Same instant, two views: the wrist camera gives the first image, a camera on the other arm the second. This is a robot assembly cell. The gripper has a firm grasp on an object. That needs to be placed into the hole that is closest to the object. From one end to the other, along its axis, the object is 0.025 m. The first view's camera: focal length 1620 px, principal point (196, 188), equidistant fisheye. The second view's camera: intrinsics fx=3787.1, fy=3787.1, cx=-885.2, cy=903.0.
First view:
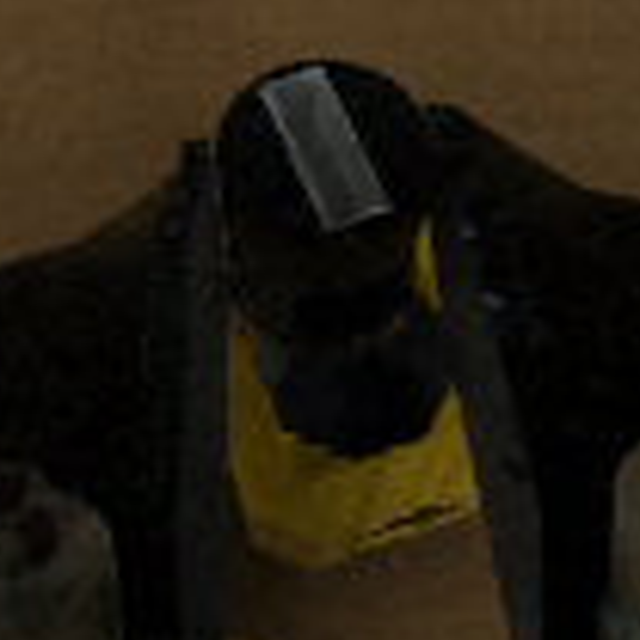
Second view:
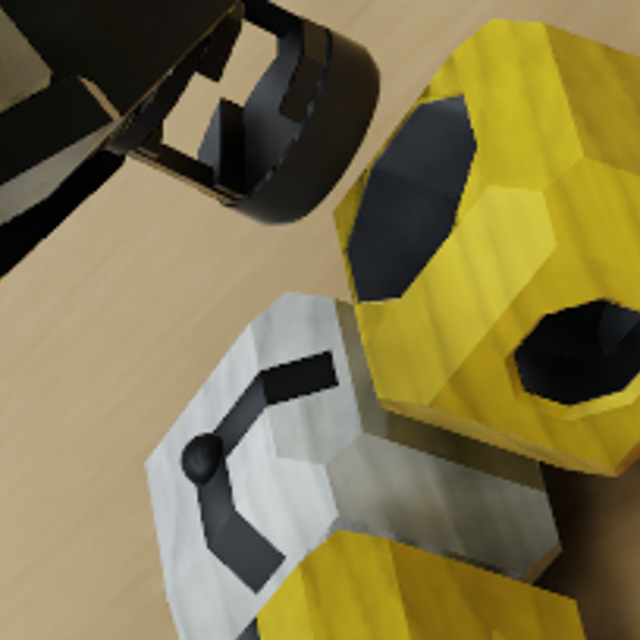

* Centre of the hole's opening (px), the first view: (357, 361)
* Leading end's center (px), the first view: (321, 289)
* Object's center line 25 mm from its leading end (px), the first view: (323, 147)
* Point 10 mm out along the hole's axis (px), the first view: (361, 333)
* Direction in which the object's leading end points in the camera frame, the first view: [0.06, 0.50, 0.86]
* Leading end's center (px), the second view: (330, 144)
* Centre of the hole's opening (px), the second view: (408, 198)
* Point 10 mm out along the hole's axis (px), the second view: (305, 163)
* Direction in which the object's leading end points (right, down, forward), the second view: [0.91, 0.40, 0.13]
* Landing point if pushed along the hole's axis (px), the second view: (388, 164)
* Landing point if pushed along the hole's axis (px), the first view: (320, 306)
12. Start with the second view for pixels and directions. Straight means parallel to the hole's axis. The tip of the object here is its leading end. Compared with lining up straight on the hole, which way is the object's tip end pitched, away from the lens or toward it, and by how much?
Toward the lens, 6°
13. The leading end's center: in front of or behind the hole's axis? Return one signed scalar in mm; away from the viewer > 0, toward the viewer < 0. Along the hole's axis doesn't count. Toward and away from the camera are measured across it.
6.1
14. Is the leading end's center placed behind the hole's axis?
Yes
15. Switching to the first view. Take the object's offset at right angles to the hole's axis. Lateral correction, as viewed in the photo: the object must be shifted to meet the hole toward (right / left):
Right
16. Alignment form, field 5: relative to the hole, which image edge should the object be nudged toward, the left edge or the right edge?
Right edge
